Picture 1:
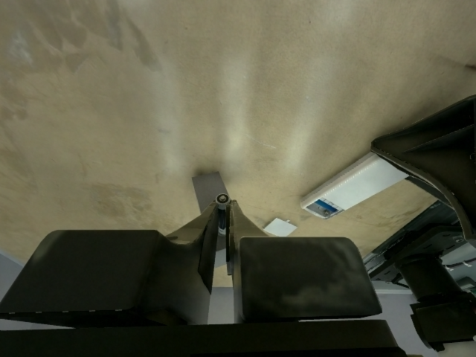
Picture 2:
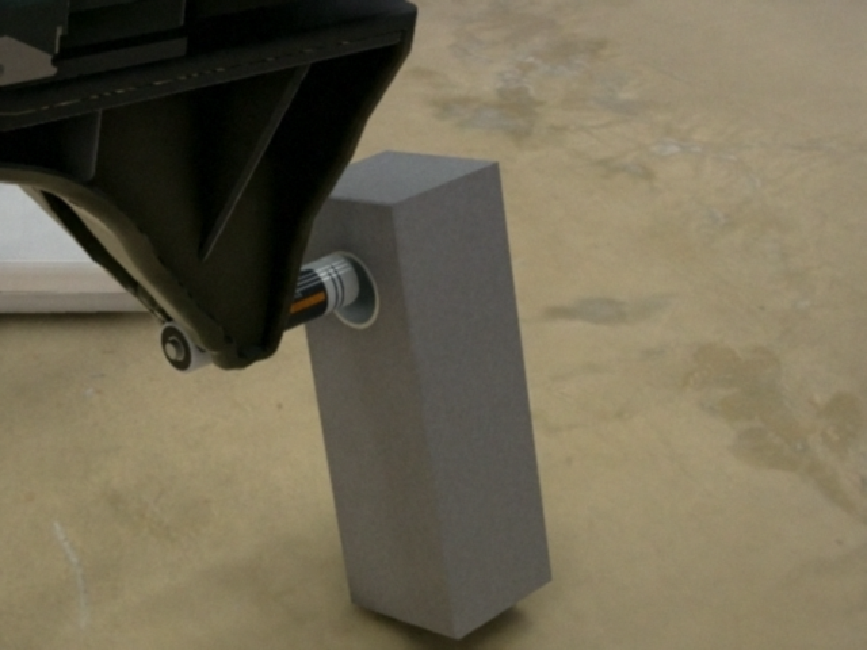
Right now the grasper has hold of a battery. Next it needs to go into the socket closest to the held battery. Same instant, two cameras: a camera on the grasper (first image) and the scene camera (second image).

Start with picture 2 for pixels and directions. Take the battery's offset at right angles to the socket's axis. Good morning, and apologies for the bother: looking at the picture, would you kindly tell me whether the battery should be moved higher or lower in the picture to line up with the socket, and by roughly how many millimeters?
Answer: Lower, by 2.7 mm

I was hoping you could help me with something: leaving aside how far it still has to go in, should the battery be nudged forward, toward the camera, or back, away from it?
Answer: back
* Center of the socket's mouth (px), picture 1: (223, 227)
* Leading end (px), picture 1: (224, 229)
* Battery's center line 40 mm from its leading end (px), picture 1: (222, 200)
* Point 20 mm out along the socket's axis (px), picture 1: (222, 214)
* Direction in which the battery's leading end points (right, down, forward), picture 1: [-0.01, 0.72, 0.69]
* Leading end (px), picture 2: (342, 278)
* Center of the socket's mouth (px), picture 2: (350, 289)
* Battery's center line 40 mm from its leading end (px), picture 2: (185, 344)
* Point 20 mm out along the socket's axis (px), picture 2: (275, 322)
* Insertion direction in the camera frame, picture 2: [0.69, -0.32, 0.65]
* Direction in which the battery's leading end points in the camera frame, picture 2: [0.69, -0.32, 0.64]
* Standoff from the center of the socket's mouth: 1.4 mm
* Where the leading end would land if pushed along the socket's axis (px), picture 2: (347, 276)
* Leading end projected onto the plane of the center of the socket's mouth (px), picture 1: (224, 230)
